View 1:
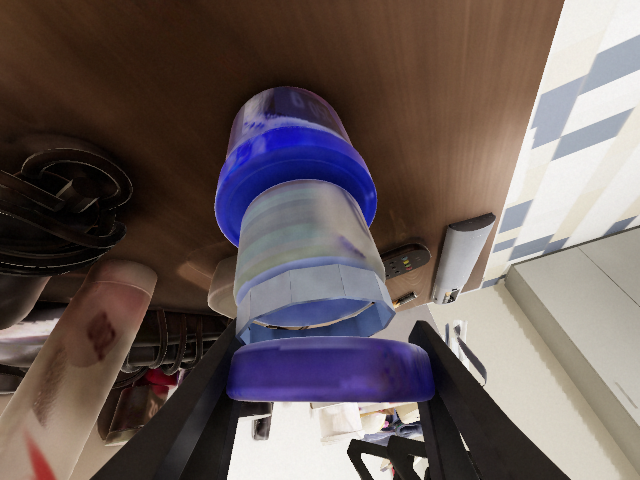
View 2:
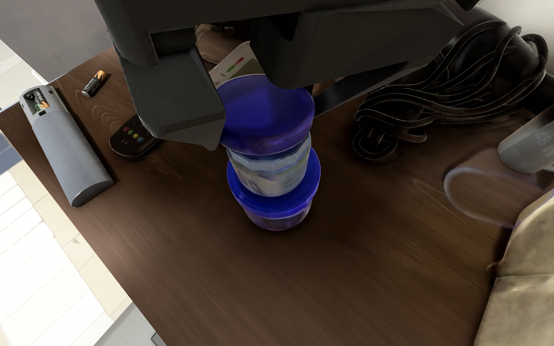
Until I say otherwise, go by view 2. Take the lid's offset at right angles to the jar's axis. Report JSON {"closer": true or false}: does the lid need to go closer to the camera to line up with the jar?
{"closer": false}
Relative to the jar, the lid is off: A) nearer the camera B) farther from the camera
A
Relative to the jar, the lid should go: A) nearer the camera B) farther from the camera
B
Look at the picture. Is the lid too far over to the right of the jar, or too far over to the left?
left
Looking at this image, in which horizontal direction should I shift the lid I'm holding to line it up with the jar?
To the right.
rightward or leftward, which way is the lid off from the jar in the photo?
leftward
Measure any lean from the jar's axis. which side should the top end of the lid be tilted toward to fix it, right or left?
left
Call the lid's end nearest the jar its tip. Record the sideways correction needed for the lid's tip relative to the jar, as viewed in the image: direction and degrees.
Right, 7°
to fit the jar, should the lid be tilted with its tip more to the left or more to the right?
right
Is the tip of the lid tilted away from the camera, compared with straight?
No
